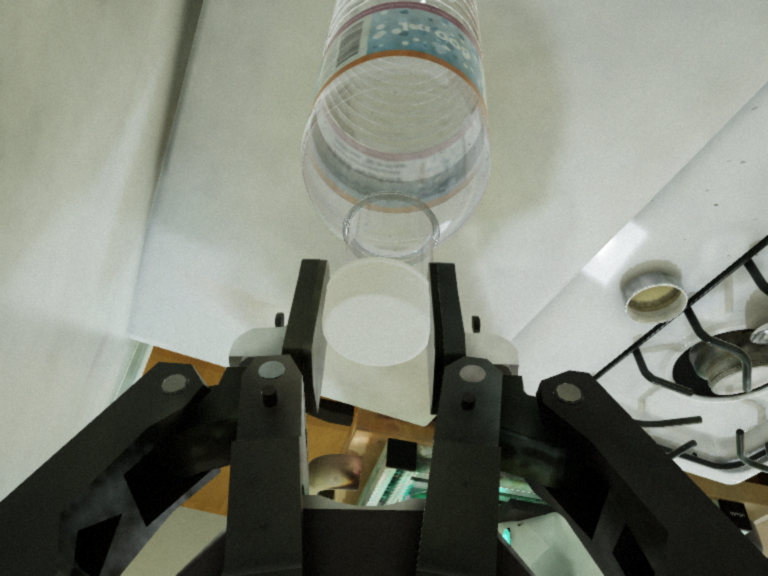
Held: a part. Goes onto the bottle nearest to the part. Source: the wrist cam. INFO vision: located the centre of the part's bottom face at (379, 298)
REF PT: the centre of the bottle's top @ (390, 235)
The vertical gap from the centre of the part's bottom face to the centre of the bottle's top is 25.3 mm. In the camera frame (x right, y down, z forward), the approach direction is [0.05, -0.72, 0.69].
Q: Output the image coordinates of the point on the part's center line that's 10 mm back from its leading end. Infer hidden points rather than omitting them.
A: (376, 325)
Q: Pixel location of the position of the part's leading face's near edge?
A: (382, 256)
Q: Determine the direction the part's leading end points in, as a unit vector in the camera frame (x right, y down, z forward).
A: [0.06, -0.67, 0.74]
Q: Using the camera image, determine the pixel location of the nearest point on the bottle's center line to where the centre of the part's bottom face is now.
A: (386, 299)
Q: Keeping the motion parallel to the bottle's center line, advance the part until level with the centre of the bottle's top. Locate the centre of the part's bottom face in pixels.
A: (384, 235)
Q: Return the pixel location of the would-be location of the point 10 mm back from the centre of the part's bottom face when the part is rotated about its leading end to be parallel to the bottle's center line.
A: (377, 327)
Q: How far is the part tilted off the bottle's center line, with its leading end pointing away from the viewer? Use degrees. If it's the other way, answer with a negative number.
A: 4
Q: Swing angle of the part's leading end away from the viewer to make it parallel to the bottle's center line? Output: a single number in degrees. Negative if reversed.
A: -4
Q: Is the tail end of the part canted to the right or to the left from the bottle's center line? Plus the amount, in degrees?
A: Left, 1°
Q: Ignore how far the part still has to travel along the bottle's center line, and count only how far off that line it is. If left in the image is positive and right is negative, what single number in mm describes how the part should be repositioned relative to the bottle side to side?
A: -1.7 mm
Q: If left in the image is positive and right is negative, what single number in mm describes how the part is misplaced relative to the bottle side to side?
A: +1.7 mm
